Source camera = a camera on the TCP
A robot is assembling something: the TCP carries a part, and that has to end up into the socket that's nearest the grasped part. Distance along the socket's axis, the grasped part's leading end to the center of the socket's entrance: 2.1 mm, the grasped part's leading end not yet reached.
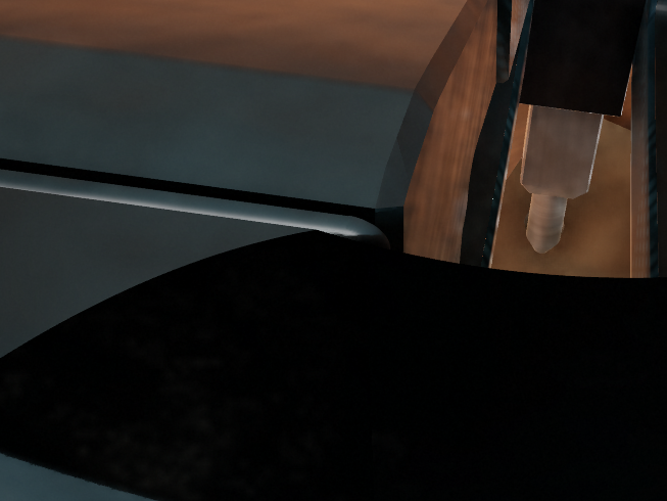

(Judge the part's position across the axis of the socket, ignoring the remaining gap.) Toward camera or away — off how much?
6 mm toward the camera.
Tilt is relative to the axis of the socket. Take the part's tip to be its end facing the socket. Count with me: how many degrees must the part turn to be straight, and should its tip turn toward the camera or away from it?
12 degrees, away from the camera.
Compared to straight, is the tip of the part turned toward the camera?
Yes
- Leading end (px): [540, 248]
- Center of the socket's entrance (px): [544, 223]
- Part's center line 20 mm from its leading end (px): [557, 150]
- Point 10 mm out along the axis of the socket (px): [551, 187]
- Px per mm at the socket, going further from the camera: 5.0
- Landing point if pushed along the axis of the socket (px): [539, 256]
